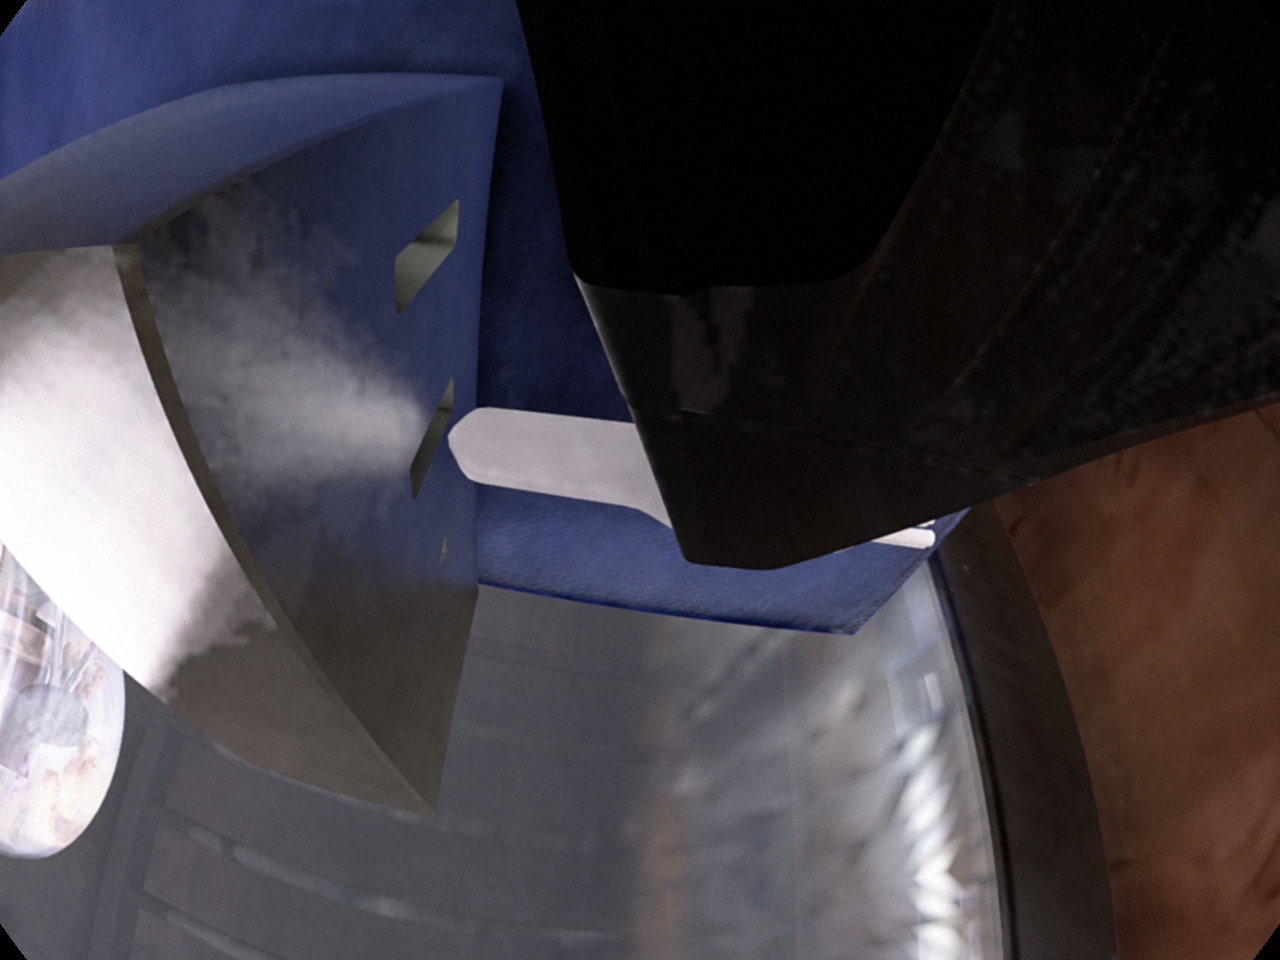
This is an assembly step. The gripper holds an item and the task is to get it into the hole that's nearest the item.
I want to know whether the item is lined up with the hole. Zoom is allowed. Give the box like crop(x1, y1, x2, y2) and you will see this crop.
crop(270, 340, 660, 730)
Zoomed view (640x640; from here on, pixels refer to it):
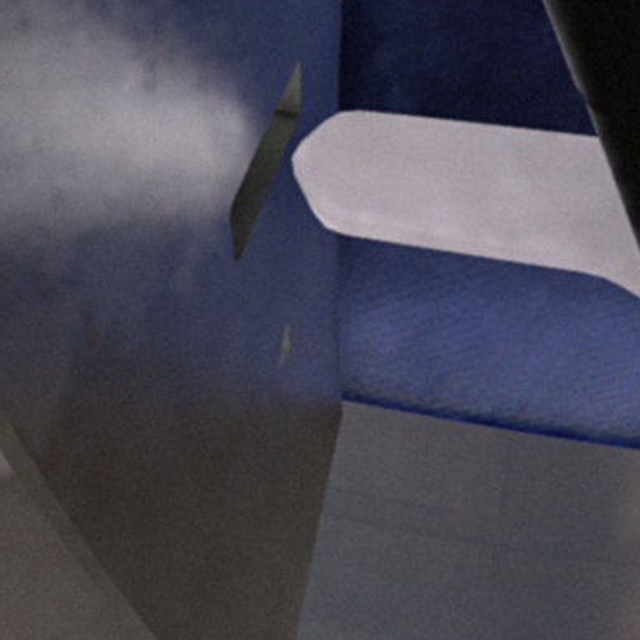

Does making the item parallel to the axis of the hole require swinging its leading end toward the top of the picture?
Yes

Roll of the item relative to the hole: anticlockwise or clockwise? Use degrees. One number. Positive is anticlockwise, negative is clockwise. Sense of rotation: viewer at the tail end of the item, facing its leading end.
27.0

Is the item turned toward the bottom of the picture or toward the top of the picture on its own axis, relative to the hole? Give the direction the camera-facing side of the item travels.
Down

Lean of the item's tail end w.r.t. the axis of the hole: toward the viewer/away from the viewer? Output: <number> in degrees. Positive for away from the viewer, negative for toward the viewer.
-0.8

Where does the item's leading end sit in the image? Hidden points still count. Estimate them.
[295, 165]

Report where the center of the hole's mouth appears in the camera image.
[268, 156]

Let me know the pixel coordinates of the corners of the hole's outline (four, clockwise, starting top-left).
[300, 58], [300, 113], [236, 268], [228, 211]

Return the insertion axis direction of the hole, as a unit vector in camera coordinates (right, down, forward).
[-0.98, -0.17, -0.14]

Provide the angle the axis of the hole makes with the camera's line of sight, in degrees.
75.5 degrees

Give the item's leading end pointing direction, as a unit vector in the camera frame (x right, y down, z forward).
[-0.98, -0.13, -0.13]

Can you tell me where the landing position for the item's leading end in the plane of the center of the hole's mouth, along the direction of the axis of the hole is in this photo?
[266, 160]

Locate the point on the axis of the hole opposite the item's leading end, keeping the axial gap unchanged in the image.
[297, 161]

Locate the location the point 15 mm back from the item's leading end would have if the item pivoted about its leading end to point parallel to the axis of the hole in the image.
[504, 201]
